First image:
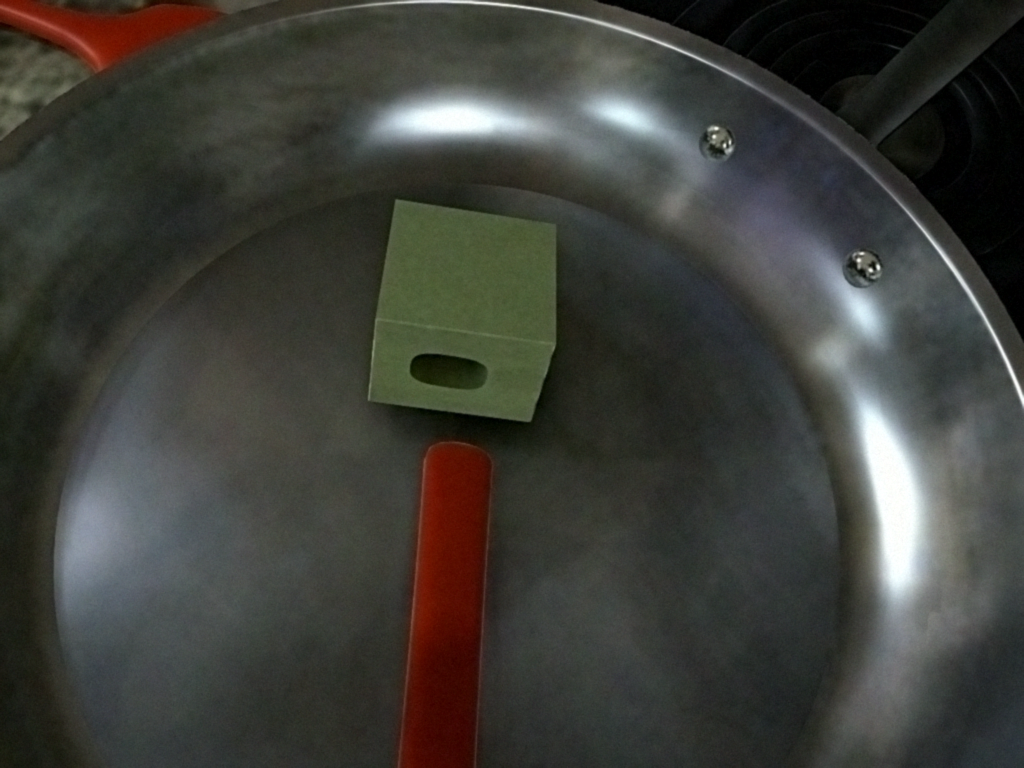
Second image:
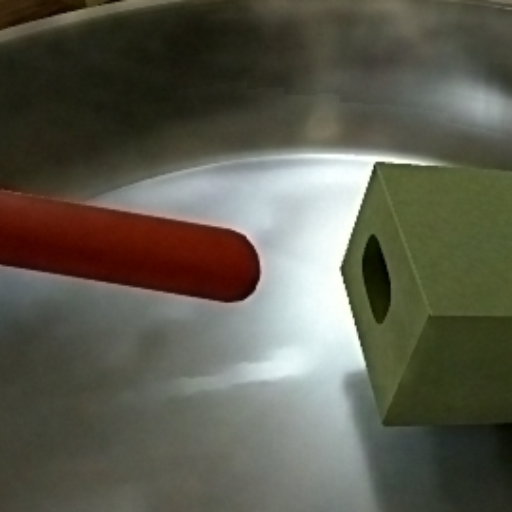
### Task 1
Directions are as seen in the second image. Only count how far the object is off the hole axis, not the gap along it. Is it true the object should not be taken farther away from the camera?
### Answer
No
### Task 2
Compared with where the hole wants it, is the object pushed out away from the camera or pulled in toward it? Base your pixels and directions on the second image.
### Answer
Pulled in
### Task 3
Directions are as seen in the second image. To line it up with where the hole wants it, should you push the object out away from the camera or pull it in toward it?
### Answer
Push out
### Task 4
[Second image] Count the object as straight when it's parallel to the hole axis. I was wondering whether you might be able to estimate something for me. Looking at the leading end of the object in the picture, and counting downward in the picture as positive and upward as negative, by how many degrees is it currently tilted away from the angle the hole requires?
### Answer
+7°
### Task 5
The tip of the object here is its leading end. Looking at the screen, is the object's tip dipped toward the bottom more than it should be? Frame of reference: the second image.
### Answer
Yes
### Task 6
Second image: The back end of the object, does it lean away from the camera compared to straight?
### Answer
No
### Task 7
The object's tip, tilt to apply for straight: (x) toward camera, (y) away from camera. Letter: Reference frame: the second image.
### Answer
x
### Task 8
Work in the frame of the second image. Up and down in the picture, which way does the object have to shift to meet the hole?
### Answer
Down
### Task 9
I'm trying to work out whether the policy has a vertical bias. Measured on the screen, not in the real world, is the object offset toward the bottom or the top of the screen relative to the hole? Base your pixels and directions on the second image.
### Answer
Top
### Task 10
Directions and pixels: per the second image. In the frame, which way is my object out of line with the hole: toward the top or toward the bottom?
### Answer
top
